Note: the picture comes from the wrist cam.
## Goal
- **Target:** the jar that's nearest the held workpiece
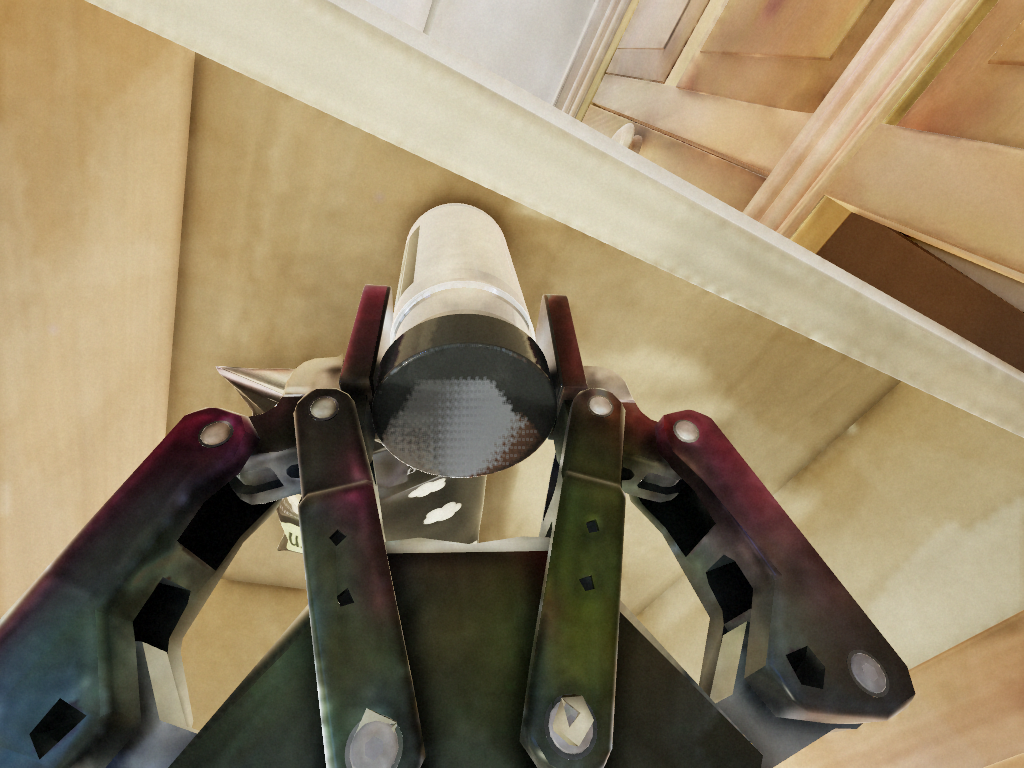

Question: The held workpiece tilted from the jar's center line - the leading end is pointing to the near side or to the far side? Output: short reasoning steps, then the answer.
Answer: If it were straight, the held workpiece would be seen about 37° from end-on
It's seen about 40° from end-on
Its tail end leans 40 - 37 = 3° to the far side, so its leading end points to the near side
So: Near side
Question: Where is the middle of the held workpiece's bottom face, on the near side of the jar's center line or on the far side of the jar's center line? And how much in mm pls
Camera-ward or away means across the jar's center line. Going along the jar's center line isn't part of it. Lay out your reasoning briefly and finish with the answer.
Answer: Leading end at (465, 386), jar at (465, 374)
Gap along the axis ≈ 5.2 mm
Pushed straight on, it lands at (464, 375)
Its miss has a component of 0.3 px to the far side
Scale that way ≈ 3.03 px/mm
Offset = 0.3 / 3.03 = 0.1 mm
So: Far side, 0.1 mm
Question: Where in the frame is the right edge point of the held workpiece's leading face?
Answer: (549, 382)
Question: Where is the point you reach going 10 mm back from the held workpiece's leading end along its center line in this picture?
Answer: (466, 413)
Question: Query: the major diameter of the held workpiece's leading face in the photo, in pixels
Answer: 173 px
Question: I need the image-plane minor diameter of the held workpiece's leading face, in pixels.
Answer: 131 px
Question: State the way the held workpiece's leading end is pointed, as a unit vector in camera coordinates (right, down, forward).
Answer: [-0.11, -0.64, 0.76]
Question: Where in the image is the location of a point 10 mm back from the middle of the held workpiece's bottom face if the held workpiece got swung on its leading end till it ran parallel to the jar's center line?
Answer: (466, 411)
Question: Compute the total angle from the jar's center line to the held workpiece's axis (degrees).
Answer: 4°
